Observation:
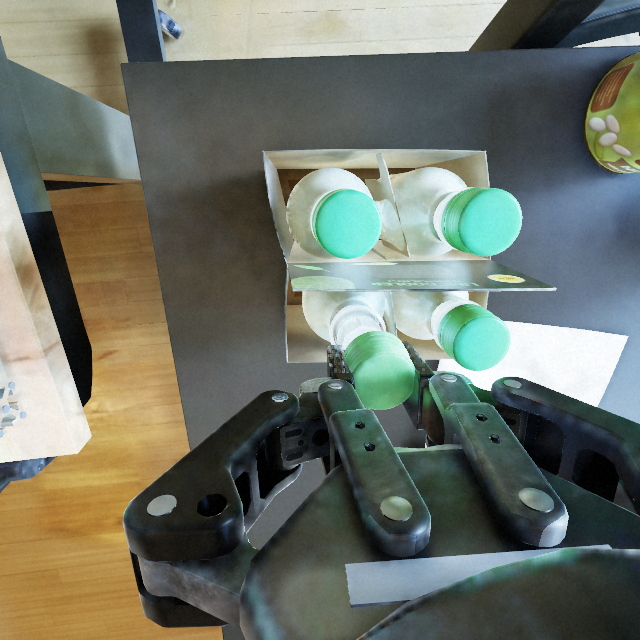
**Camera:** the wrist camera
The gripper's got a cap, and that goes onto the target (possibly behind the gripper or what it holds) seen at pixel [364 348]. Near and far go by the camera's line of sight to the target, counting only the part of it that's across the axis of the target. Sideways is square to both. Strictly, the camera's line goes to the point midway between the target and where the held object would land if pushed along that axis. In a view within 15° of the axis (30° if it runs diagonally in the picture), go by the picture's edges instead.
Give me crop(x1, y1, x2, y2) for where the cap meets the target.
crop(310, 300, 430, 420)
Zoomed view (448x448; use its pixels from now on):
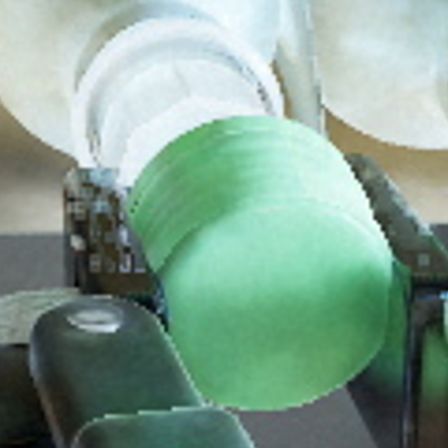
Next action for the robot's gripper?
Tilt the cap's rear end 3 deg right and 6 deg to the near side, pivoting on its leading end. Move the cap 2 mm left and 3 mm to the near side. Then slide it straight on.
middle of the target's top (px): (205, 181)
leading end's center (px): (240, 221)
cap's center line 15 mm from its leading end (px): (269, 297)
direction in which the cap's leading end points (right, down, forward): [-0.07, -0.41, 0.91]
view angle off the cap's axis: 32 deg
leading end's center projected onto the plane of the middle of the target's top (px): (229, 199)
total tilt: 7 deg
